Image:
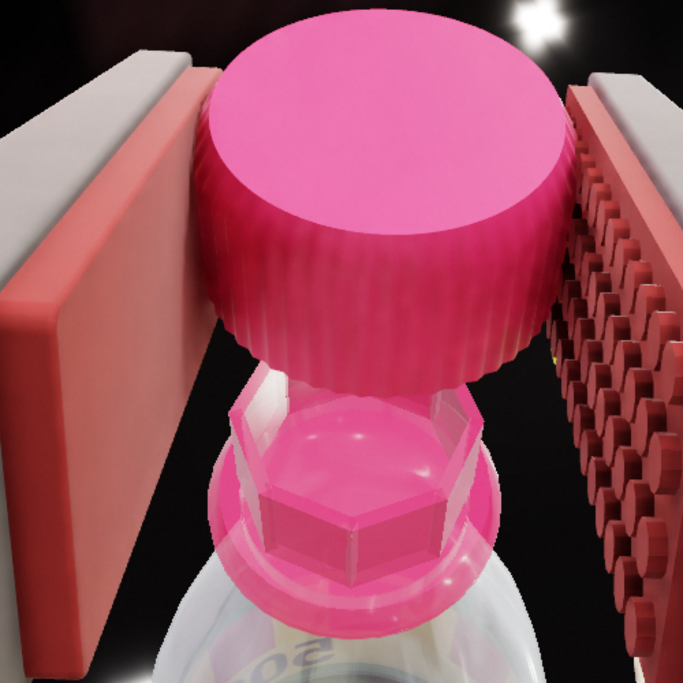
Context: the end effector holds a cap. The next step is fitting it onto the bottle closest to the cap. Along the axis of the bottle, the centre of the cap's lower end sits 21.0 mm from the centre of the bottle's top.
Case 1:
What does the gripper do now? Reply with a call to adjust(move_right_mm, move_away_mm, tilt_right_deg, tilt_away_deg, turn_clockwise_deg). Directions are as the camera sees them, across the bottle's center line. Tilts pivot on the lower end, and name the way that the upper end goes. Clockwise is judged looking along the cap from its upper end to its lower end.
adjust(-1.9, -2.5, 0, -5, 0)
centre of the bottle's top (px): (357, 416)
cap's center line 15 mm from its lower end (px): (388, 121)
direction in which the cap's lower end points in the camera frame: [-0.06, 0.66, 0.75]
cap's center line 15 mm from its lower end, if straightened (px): (387, 133)
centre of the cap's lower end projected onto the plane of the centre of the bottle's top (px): (377, 395)
